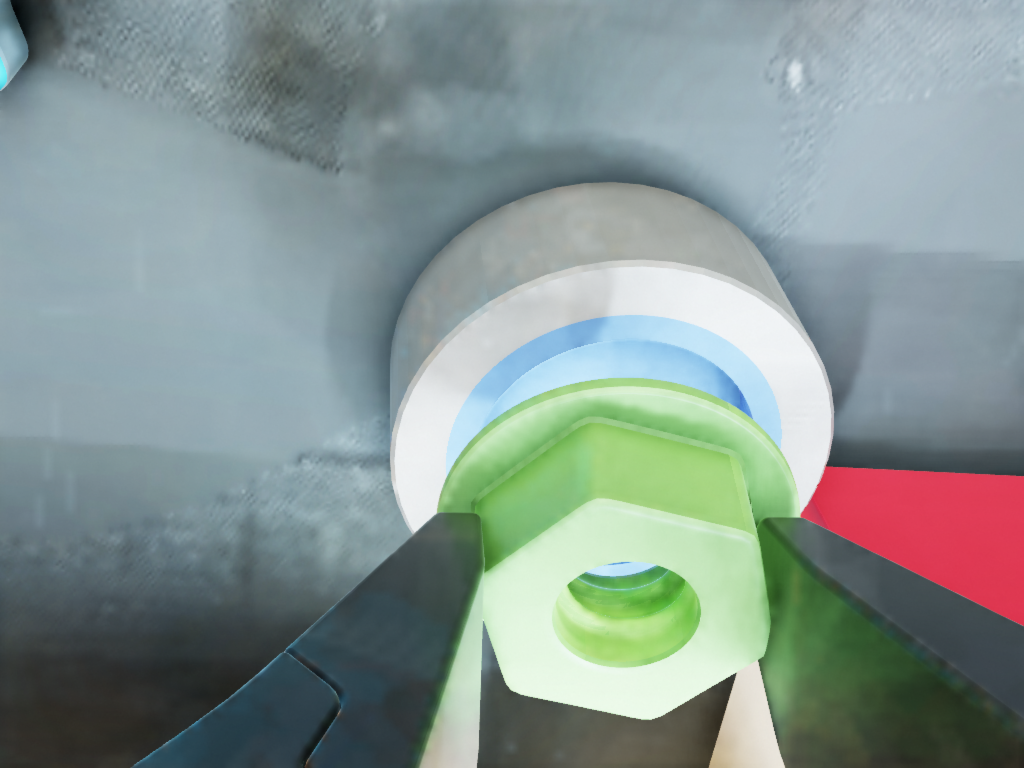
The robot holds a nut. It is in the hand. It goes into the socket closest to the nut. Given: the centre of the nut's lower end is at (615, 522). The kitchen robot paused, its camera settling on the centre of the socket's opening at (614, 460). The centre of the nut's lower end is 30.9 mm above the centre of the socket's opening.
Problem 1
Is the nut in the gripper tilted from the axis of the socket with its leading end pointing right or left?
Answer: right
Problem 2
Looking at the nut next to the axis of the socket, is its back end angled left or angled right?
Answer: left
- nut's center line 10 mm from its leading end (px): (624, 596)
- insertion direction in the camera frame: [-0.09, -0.56, 0.82]
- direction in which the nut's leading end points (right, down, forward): [0.00, -0.56, 0.83]
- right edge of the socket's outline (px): (754, 425)
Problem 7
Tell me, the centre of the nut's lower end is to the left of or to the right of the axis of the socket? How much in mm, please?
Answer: left, 1.5 mm
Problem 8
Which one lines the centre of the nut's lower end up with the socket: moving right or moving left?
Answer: right
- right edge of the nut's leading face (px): (796, 489)
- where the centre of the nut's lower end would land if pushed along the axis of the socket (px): (574, 349)
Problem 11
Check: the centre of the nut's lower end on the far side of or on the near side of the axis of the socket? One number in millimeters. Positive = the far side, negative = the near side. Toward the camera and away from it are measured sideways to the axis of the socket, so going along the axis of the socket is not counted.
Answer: -17.7
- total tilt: 5°
